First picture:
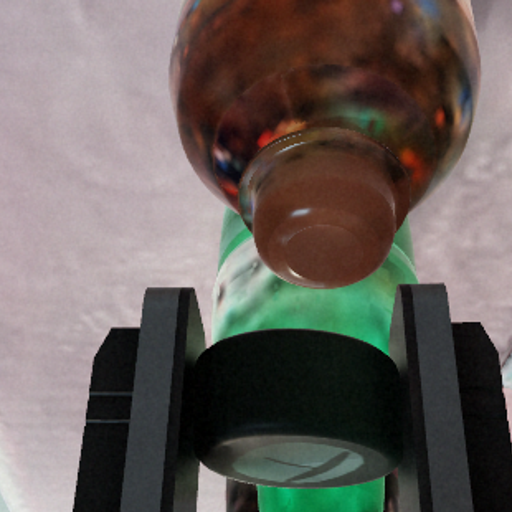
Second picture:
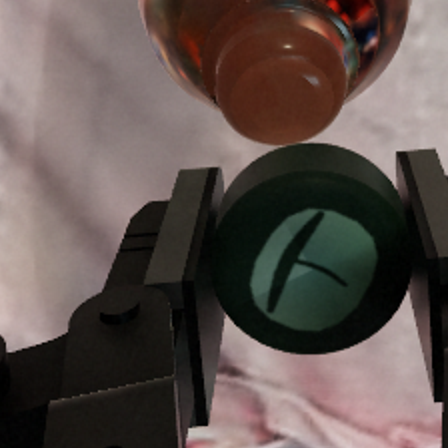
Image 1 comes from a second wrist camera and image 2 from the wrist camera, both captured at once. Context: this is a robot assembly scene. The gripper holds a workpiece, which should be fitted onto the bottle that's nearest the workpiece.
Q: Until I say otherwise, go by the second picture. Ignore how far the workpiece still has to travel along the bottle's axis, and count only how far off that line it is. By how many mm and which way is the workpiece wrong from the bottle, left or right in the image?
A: 4.5 mm right
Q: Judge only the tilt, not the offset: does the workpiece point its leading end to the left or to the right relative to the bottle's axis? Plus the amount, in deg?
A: 1 degree right
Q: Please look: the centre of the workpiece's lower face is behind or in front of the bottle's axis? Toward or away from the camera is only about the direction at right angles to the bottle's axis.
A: Behind
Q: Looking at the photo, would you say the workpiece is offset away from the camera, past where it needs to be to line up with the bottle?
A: Yes
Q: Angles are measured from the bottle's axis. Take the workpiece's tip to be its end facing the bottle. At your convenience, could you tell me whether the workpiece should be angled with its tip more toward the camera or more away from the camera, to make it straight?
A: Toward
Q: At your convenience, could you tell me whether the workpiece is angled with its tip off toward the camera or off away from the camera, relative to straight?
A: Away
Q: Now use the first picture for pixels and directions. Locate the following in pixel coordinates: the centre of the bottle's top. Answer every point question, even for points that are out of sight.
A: (323, 253)
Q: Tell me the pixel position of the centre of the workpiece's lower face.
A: (296, 365)
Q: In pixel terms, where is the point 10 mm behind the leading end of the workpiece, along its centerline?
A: (296, 427)
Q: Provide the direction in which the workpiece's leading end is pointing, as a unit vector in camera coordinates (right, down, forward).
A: [0.00, -0.90, 0.44]
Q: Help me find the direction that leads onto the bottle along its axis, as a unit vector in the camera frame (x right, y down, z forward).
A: [0.01, -0.74, 0.67]
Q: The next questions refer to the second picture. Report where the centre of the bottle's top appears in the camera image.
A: (282, 103)
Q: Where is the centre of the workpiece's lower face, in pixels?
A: (313, 223)
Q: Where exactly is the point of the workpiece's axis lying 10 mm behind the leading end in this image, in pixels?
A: (314, 253)
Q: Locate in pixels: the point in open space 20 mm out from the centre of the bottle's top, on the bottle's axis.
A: (283, 169)
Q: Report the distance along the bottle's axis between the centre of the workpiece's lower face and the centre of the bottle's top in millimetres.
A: 29.1 mm
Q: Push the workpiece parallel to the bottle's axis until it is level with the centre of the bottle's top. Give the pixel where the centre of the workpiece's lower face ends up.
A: (306, 120)
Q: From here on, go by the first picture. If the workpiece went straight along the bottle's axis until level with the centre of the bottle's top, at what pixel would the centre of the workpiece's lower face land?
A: (299, 234)
